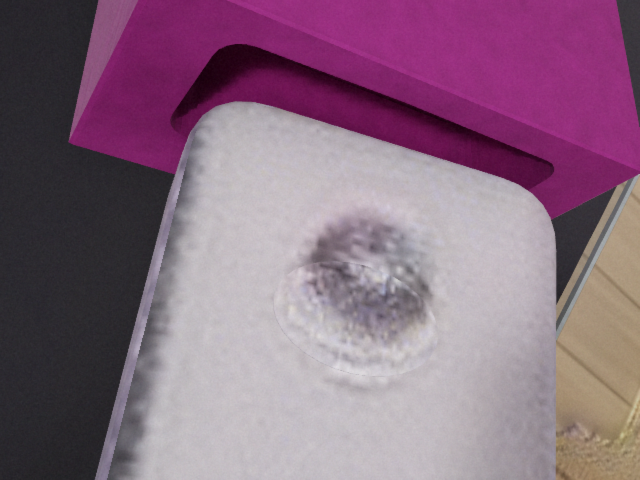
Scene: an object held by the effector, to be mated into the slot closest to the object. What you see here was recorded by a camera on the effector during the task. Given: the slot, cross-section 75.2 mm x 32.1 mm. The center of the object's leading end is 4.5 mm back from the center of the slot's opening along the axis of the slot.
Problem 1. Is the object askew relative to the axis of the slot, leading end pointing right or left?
right

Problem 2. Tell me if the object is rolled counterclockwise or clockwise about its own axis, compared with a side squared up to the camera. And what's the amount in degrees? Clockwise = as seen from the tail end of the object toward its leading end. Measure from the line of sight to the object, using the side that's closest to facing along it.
clockwise, 18 degrees

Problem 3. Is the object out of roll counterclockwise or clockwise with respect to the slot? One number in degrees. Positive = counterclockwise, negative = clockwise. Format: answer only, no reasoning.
11

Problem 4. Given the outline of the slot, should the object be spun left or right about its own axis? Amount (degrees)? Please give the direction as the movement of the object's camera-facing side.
right, 11 degrees

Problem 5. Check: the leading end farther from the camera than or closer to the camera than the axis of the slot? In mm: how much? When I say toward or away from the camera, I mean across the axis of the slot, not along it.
closer, 0.4 mm

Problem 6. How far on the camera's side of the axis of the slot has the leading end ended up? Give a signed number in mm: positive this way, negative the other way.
0.4

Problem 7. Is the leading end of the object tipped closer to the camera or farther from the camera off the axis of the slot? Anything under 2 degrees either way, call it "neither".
neither

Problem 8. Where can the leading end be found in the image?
x=368, y=166

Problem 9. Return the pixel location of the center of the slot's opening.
x=370, y=148

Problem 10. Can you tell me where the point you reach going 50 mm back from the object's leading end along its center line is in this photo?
x=335, y=422

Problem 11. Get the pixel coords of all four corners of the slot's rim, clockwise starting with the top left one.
x=228, y=32, x=568, y=166, x=465, y=226, x=161, y=129

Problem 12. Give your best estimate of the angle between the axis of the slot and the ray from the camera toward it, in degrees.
57 degrees

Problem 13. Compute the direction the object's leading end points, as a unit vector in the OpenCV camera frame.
[0.14, -0.89, 0.42]

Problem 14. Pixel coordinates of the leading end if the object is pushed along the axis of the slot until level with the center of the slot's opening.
x=368, y=147
